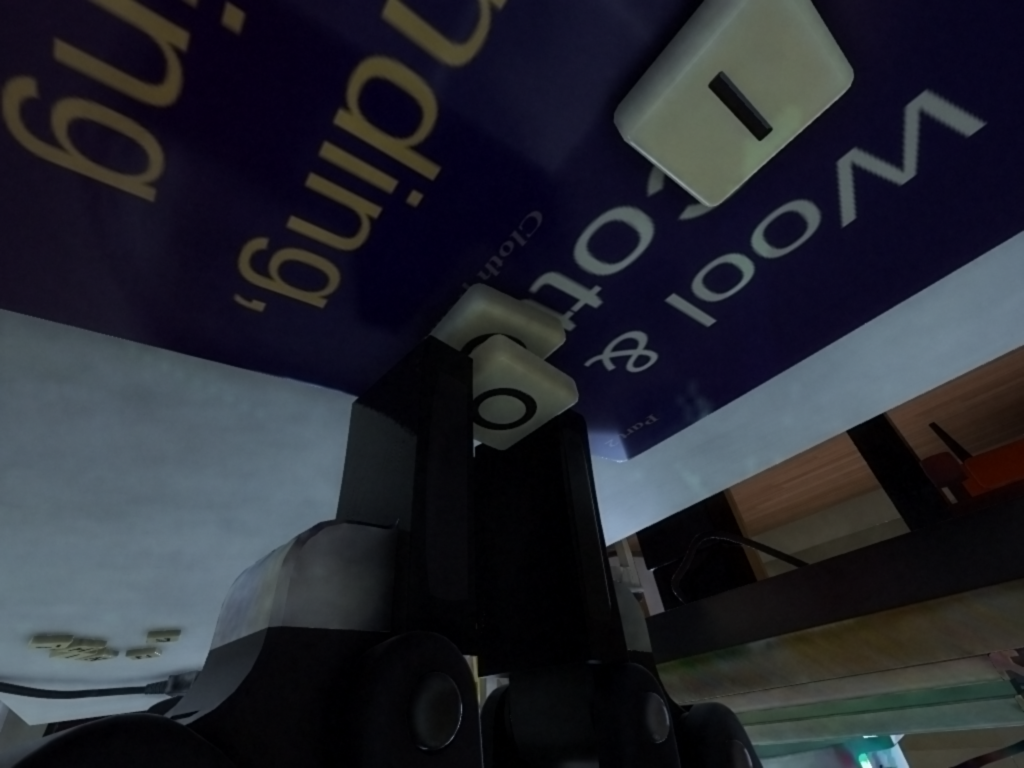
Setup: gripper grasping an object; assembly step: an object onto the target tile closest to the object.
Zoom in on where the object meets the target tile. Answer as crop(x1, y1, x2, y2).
crop(340, 210, 620, 490)
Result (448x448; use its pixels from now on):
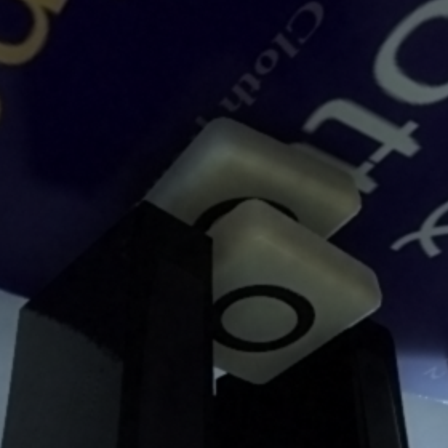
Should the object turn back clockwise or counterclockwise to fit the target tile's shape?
counterclockwise
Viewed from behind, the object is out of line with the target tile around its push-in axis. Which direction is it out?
Clockwise
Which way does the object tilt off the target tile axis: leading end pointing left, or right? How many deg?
Right, 1 degree
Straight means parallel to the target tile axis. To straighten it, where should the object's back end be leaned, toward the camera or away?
It should be leaned away from the camera.
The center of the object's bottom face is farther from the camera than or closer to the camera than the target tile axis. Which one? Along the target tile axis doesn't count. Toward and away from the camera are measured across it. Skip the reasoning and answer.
Farther
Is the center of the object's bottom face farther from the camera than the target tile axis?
Yes
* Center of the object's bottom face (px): (254, 286)
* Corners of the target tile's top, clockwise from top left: (222, 142), (371, 207), (261, 301), (117, 258)
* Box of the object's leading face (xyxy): [124, 191, 381, 360]
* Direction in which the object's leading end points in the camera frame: [-0.13, -0.75, 0.64]
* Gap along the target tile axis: 5 mm
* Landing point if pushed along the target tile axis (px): (247, 247)
